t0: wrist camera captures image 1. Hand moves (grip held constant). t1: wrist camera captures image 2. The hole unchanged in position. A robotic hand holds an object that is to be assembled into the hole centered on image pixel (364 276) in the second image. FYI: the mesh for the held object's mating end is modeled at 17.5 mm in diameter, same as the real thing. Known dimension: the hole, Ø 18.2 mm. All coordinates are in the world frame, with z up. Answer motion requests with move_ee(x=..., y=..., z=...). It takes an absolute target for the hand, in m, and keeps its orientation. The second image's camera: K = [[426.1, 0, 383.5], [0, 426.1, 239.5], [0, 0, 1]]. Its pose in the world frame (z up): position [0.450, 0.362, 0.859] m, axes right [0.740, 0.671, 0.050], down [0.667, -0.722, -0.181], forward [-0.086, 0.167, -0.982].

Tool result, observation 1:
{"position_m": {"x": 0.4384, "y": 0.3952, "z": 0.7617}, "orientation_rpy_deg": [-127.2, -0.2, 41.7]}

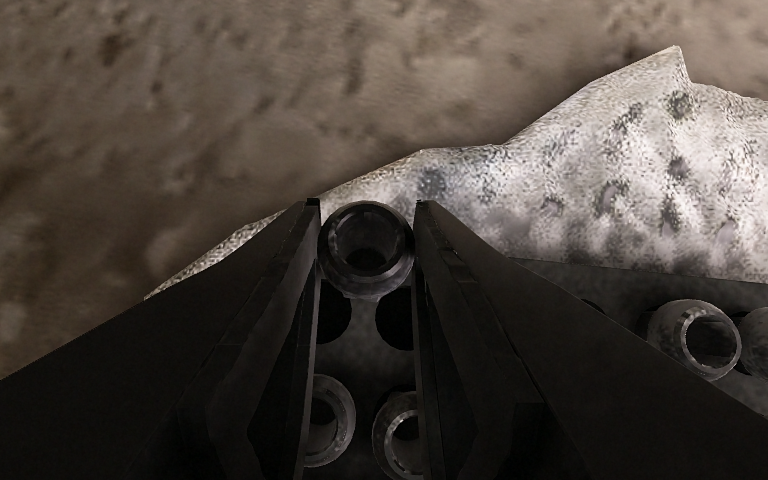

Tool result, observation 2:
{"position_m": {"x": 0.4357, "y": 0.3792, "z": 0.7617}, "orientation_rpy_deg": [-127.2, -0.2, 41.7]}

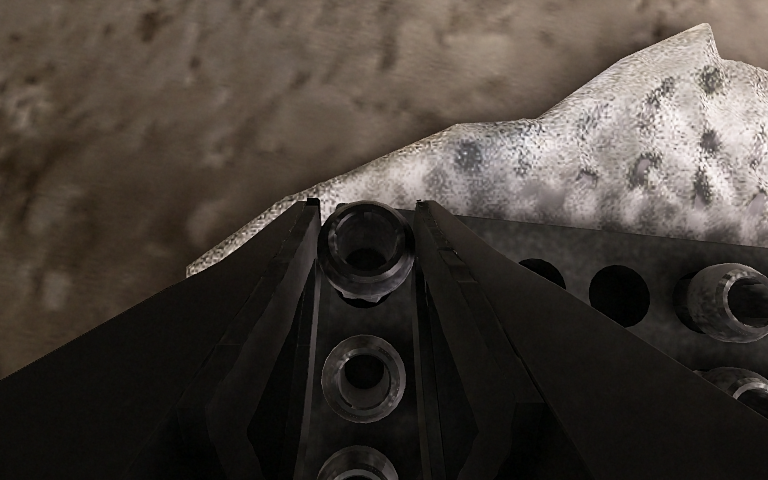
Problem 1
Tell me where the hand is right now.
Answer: {"x": 0.4357, "y": 0.3792, "z": 0.7617}

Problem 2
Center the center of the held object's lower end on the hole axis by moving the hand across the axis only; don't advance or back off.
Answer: move_ee(x=0.4355, y=0.3791, z=0.7617)

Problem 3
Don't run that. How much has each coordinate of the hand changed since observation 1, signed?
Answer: {"x": -0.0027, "y": -0.0160, "z": 0.0000}

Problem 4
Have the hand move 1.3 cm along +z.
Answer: move_ee(x=0.4357, y=0.3792, z=0.7747)
